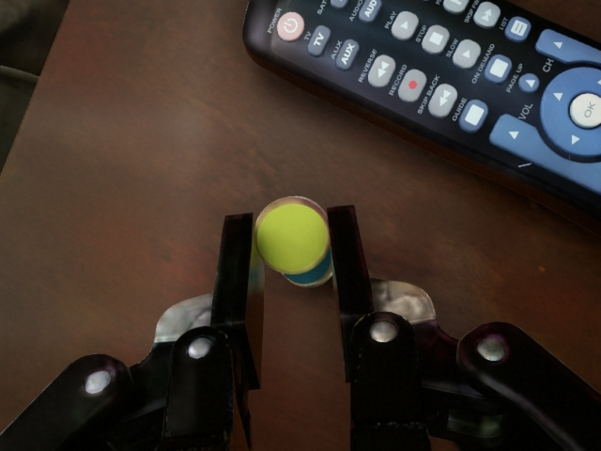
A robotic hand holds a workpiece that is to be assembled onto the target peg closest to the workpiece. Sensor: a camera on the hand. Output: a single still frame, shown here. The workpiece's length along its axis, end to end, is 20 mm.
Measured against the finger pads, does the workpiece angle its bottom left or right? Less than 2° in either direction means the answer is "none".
none
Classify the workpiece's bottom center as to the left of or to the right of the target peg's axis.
left
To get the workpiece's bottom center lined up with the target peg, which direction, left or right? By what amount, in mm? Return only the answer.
right, 2.4 mm
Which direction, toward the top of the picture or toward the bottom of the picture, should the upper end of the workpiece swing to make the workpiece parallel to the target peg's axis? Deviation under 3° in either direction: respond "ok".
up
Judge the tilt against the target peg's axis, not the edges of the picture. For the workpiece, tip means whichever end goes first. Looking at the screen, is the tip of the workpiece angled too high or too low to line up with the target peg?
Too high
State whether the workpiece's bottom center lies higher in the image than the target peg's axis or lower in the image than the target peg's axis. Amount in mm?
higher, 4.7 mm
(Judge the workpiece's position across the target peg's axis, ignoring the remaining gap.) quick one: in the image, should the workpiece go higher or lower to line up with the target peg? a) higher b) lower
b
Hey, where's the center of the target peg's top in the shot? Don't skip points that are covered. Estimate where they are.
(306, 252)
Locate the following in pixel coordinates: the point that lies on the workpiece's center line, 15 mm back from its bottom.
(293, 234)
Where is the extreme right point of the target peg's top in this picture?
(338, 252)
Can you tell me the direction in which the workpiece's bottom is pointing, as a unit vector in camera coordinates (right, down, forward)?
[0.04, -0.05, 1.00]
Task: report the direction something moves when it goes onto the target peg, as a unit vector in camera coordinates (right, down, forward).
[0.04, 0.14, 0.99]
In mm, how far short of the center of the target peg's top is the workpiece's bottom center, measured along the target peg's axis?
Can't tell exactly when looking along the axis: about 6 to 25 mm. A look from the side would settle it.
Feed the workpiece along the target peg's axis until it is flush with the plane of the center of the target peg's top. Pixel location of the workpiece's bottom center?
(297, 235)
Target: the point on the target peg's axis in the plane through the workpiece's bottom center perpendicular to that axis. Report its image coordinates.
(304, 248)
